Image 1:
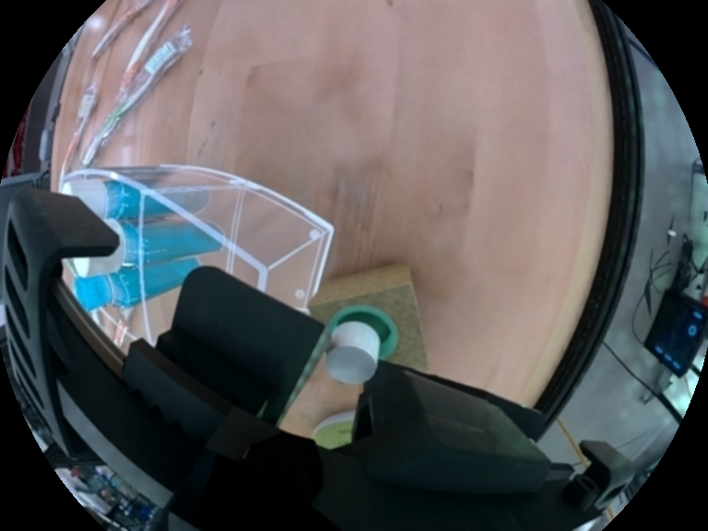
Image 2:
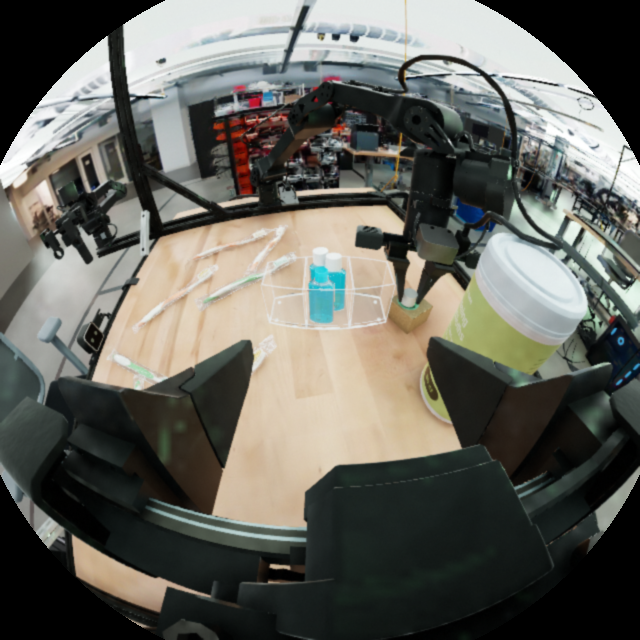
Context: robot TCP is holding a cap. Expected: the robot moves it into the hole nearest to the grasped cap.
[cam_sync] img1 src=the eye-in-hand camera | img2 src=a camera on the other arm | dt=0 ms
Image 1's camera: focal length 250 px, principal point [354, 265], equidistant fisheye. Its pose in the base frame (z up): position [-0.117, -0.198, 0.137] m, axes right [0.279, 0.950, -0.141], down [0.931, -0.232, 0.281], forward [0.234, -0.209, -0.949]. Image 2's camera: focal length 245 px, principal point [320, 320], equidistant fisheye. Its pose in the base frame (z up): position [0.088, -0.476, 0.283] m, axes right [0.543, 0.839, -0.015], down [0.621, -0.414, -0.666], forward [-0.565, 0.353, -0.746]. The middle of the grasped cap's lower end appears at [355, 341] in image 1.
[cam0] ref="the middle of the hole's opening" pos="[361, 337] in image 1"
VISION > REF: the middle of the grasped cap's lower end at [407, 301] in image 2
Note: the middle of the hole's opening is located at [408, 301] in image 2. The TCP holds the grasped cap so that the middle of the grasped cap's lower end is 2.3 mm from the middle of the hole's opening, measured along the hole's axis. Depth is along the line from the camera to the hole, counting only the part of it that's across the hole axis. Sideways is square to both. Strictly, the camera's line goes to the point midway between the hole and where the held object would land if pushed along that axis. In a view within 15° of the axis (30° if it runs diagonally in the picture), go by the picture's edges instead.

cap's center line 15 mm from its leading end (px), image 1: [351, 361]
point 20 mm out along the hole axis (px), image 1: [356, 362]
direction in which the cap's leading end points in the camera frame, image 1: [0.12, -0.31, 0.94]
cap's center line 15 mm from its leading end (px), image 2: [410, 294]
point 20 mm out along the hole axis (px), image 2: [411, 292]
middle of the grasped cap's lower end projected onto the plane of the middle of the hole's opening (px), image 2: [407, 302]
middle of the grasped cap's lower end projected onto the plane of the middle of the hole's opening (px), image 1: [355, 339]
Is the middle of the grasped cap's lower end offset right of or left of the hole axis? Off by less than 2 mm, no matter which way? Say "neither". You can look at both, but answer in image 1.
left
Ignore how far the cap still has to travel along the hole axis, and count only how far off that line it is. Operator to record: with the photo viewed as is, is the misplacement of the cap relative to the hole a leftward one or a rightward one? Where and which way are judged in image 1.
Leftward
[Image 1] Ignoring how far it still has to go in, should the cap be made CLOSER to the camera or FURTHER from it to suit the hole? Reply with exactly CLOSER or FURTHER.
CLOSER
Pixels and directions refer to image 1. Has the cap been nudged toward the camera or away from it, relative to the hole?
Away from it
